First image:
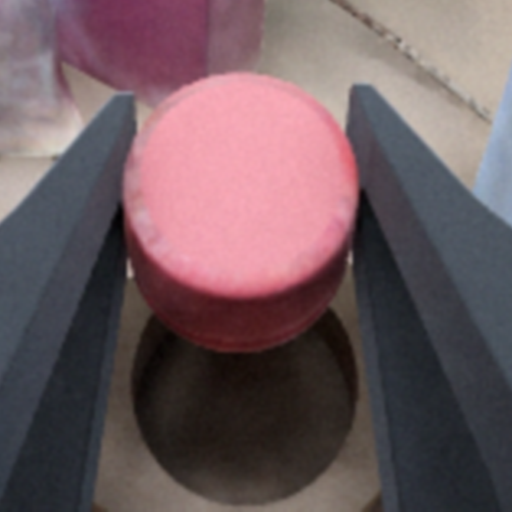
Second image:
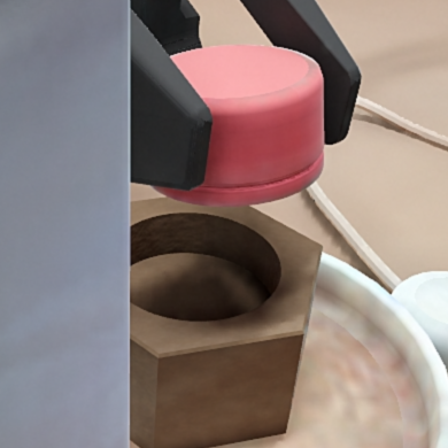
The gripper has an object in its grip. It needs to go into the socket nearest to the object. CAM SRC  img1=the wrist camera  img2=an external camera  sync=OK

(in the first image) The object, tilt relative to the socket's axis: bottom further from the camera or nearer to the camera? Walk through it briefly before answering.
If it were straight, the object would be seen about 35° from end-on
It's seen about 25° from end-on
Its upper end leans 35 - 25 = 10° nearer to the camera, so its bottom points further from the camera
Answer: further
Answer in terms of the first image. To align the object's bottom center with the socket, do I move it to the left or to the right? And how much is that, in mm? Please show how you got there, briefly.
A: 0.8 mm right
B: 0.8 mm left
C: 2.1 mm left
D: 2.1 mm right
Bottom at [239, 230], socket at [245, 369]
Gap along the axis ≈ 25.2 mm
Pushed straight in, it lands at [234, 327]
Its miss has a component of 13.4 px to the left
Scale that way ≈ 6.26 px/mm
Offset = 13.4 / 6.26 = 2.1 mm
Answer: D
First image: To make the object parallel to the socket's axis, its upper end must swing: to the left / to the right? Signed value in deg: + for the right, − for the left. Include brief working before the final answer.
Bottom at [239, 230]
10 mm back along its center line: [240, 197]
If it were straight, that would be at [241, 185]
The difference has a component of 0.2 px to the left
At about 7.21 px/mm, that's 0.2 / 7.21 = 0.0 mm
Its upper end leans asin(0.0 / 10) = 0° that way
Answer: 0
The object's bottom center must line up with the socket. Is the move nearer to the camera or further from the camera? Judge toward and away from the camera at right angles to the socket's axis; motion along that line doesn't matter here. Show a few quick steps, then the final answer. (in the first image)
The first image: bottom at [239, 230], socket at [245, 369]
The second image: bottom at [232, 167], socket at [192, 263]
Let g be the gap along the axis, d the offset away from the first image's camera, and s the offset to the right in the first image
s ≈ -2.1 mm
In the first image it looks 17.1 mm out along the axis: 0.45 g + 0.89 d + 0.02 s = 17.1
In the second image it looks 17.8 mm out along the axis: 0.79 g - 0.47 d - 0.39 s = 17.8
Solving: g = 25.3 mm, d = 6.5 mm
Answer: nearer
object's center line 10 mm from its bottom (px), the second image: [231, 114]
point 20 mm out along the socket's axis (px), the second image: [199, 178]
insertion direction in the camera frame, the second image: [-0.01, 0.75, 0.66]
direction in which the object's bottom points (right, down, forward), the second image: [0.08, 0.83, 0.55]
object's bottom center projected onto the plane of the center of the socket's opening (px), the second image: [221, 276]
